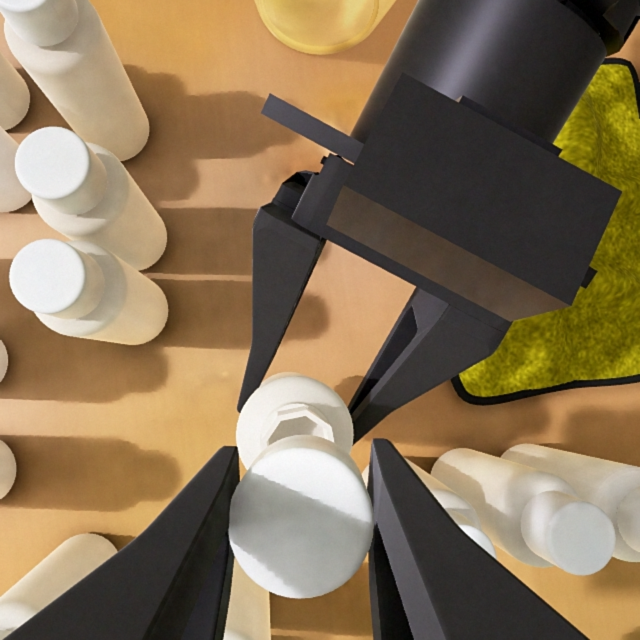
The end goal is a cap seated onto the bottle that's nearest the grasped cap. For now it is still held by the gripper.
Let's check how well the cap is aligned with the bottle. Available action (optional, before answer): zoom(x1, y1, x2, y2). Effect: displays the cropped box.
zoom(140, 350, 410, 620)
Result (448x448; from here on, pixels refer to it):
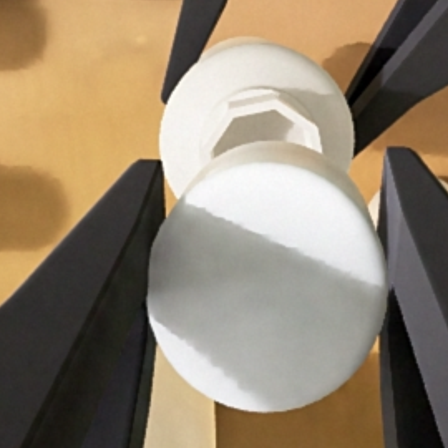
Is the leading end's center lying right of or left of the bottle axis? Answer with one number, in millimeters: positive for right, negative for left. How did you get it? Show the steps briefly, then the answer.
Leading end at (272, 244), bottle at (264, 163)
Gap along the axis ≈ 34.0 mm
Pushed straight on, it lands at (260, 196)
Its miss has a component of 4.1 px left
Scale that way ≈ 6.39 px/mm
Offset = 4.1 / 6.39 = 0.6 mm
Answer: -0.6
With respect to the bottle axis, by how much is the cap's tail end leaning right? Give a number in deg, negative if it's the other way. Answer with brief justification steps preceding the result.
Leading end at (272, 244)
20 mm back along its center line: (267, 281)
If it were straight, that would be at (282, 286)
The difference has a component of 15.2 px left
At about 9.72 px/mm, that's 15.2 / 9.72 = 1.6 mm
Its tail end leans asin(1.6 / 20) = 5° that way, so its leading end points right
Answer: -5
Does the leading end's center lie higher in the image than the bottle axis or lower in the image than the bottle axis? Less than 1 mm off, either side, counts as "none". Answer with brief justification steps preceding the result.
Leading end at (272, 244), bottle at (264, 163)
Gap along the axis ≈ 34.0 mm
Pushed straight on, it lands at (260, 196)
Its miss has a component of 33.7 px down in the image
Scale that way ≈ 6.48 px/mm
Offset = 33.7 / 6.48 = 5.2 mm
Answer: lower
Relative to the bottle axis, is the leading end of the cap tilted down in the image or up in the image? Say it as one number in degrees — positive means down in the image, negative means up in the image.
1
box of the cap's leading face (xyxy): [169, 139, 374, 350]
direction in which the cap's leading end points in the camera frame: [0.00, 0.10, 1.00]
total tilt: 5 degrees
